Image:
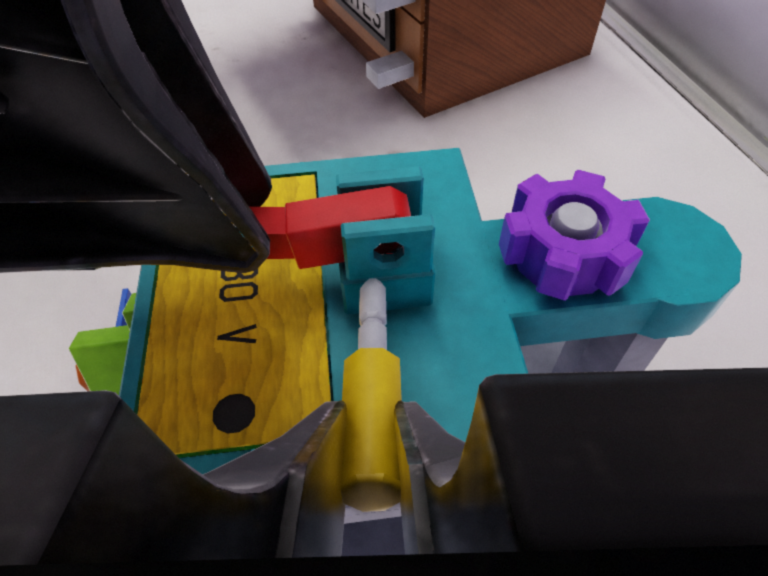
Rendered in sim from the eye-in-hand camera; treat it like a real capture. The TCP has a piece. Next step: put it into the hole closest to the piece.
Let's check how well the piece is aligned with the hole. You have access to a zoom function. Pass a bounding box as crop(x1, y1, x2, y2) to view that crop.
crop(290, 190, 490, 390)
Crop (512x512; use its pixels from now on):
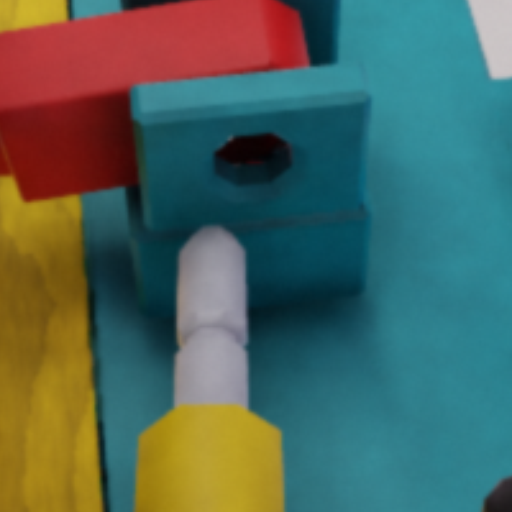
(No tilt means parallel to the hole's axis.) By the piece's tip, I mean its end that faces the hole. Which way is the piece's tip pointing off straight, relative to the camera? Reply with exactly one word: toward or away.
away
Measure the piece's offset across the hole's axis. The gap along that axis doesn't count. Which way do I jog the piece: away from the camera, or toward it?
toward
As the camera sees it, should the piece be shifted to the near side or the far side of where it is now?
the near side
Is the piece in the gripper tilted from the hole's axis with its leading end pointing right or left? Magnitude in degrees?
4° right
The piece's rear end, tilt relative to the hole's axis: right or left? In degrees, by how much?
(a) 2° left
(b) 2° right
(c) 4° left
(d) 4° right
c
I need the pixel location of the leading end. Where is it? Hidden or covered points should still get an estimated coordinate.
(212, 240)
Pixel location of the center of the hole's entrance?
(255, 167)
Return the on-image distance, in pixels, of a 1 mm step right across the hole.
8.3
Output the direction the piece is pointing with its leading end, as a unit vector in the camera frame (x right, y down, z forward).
[-0.01, -0.66, 0.75]
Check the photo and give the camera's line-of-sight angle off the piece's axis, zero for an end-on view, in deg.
41
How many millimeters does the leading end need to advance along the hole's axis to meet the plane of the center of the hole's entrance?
4 mm
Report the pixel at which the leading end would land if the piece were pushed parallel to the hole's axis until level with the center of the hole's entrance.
(209, 217)
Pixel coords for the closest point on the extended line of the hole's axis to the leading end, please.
(258, 191)
